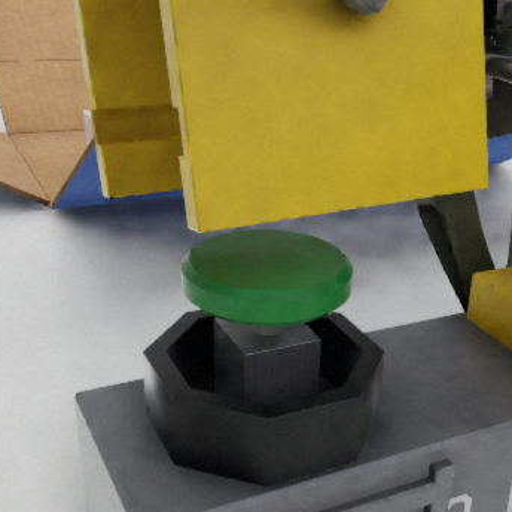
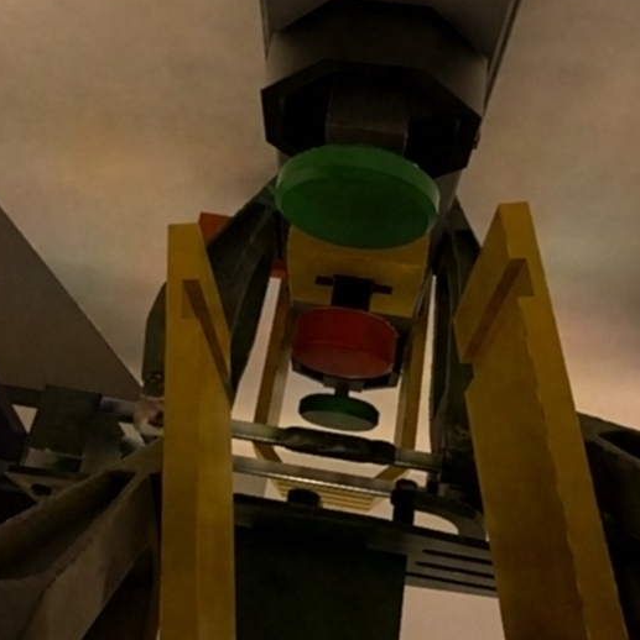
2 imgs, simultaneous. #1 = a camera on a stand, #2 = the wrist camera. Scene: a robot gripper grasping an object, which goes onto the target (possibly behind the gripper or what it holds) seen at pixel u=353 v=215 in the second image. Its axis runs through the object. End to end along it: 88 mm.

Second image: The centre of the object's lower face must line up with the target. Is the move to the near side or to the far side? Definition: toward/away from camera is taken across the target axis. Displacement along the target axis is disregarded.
Near side

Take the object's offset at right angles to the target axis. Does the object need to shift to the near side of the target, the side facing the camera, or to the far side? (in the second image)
near

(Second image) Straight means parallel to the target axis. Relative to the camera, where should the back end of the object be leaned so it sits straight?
Away from the camera

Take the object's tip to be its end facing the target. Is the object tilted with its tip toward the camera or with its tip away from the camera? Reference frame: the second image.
It's tilted 2° with its tip away from the camera.

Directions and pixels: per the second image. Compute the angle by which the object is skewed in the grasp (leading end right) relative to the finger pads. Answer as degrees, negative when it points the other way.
+1
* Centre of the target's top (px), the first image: (268, 257)
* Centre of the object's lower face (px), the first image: (278, 192)
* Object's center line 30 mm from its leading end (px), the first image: (261, 19)
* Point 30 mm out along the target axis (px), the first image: (272, 96)
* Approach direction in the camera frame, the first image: [-0.07, 0.90, 0.43]
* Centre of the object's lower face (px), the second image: (344, 277)
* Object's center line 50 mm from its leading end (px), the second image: (371, 557)
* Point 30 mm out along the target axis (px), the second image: (330, 361)
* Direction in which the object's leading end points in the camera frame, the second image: [-0.06, -0.88, 0.46]
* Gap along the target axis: 12.5 mm
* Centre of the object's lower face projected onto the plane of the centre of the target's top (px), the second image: (353, 220)
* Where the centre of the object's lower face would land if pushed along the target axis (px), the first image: (276, 256)
